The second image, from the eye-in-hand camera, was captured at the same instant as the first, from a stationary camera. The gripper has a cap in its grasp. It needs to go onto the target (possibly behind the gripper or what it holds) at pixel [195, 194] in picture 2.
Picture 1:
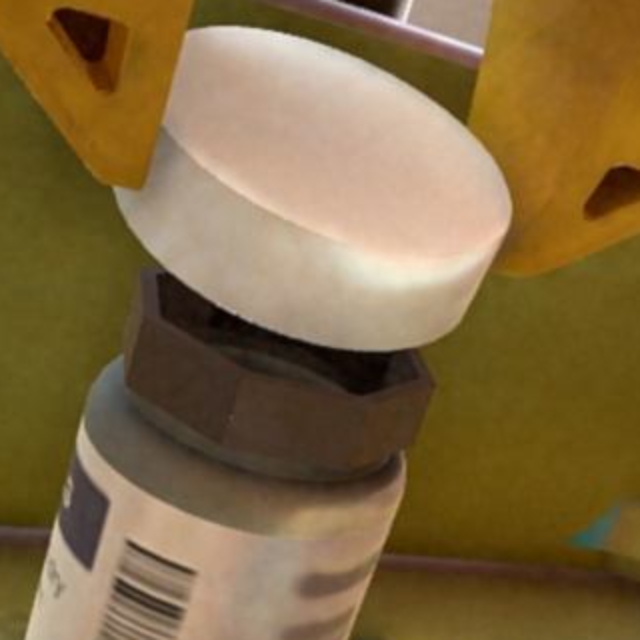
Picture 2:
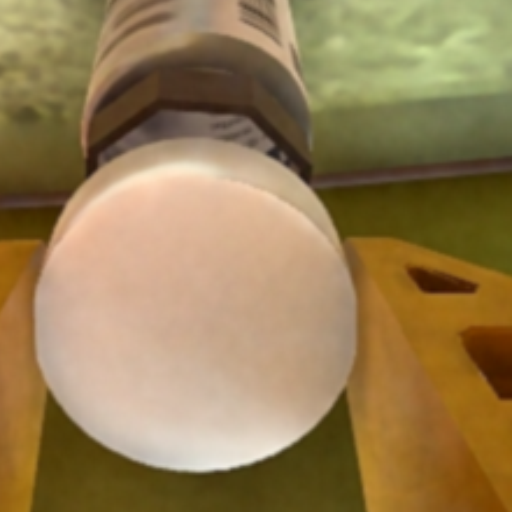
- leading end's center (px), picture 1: [299, 232]
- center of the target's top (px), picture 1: [289, 326]
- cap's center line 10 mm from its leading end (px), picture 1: [337, 138]
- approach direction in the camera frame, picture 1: [-0.36, 0.84, 0.40]
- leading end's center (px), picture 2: [194, 275]
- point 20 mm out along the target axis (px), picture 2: [194, 331]
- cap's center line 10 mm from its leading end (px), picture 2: [194, 328]
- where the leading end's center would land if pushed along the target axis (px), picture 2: [195, 233]
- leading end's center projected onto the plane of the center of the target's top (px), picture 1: [277, 300]
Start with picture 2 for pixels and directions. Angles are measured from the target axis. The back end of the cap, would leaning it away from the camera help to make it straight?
Yes
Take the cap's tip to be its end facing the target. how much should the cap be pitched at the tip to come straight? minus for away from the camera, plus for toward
+14.2°
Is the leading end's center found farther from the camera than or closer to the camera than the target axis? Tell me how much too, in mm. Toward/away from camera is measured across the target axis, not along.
farther, 5.7 mm
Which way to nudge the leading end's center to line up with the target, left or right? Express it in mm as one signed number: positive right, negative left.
0.0
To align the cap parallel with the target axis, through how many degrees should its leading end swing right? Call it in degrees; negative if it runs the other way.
0.5
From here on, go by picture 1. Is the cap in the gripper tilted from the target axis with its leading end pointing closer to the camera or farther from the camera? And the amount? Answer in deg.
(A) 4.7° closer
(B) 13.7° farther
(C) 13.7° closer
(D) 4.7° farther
B
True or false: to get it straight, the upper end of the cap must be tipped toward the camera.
False
